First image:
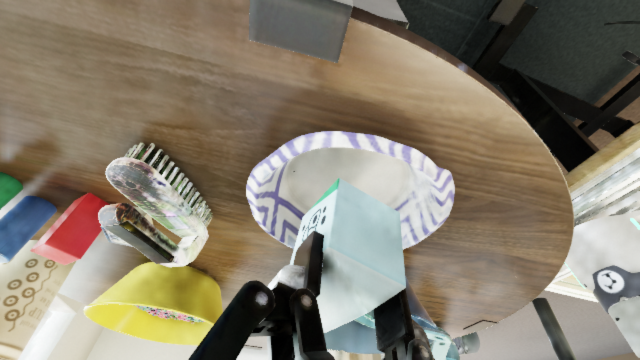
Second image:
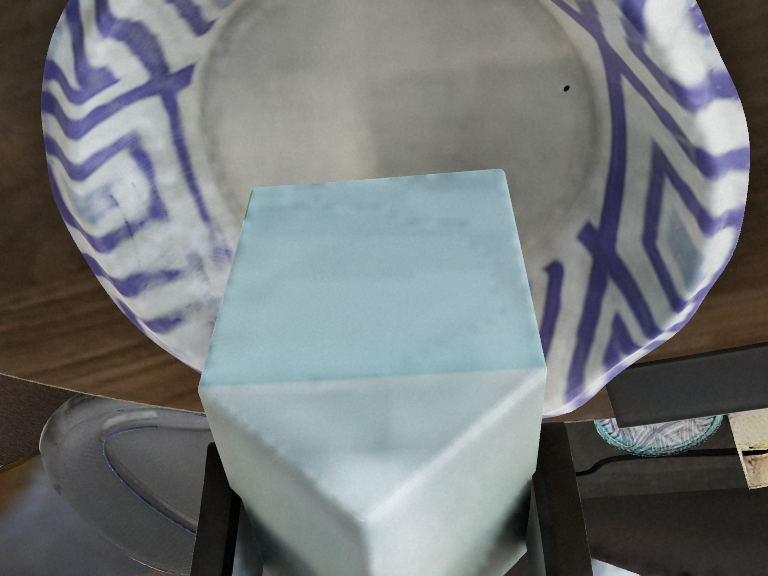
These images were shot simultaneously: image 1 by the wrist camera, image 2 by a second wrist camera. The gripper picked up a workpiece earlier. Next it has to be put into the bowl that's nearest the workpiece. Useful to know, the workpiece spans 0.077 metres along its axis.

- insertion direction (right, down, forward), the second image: [0.12, -0.65, 0.75]
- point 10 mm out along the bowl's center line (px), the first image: (347, 224)
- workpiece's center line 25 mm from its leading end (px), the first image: (345, 243)
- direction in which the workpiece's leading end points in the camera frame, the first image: [0.16, -0.67, 0.73]
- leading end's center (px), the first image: (348, 213)
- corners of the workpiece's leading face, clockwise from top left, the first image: (338, 176), (400, 211), (356, 243), (302, 216)
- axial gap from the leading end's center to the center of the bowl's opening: 5.1 mm
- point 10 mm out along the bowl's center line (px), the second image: (370, 266)
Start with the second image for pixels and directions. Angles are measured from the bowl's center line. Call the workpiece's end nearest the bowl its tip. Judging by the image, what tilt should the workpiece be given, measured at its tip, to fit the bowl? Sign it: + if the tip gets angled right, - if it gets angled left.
6°
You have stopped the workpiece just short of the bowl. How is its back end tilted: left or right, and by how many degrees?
Right, 6°
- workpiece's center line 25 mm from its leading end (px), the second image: (386, 356)
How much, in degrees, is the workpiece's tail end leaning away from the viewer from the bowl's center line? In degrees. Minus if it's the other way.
-1
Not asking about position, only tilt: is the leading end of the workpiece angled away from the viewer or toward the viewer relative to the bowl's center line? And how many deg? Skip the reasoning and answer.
away, 1 degree
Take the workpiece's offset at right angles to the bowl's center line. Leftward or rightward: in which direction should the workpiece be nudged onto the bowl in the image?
Leftward
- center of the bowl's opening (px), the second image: (376, 237)
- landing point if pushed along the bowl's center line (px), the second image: (390, 259)
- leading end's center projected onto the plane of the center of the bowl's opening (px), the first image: (348, 208)
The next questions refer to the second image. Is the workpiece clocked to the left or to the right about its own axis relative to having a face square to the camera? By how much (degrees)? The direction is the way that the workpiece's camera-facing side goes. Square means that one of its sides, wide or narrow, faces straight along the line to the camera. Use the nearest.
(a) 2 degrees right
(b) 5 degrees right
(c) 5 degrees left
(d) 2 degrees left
c
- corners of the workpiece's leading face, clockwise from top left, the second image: (252, 182), (504, 166), (500, 350), (293, 360)
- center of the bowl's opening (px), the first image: (347, 213)
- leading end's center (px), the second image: (387, 274)
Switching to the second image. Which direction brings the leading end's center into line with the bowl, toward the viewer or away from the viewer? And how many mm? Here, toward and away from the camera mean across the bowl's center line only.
toward, 5.4 mm
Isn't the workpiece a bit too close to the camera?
No
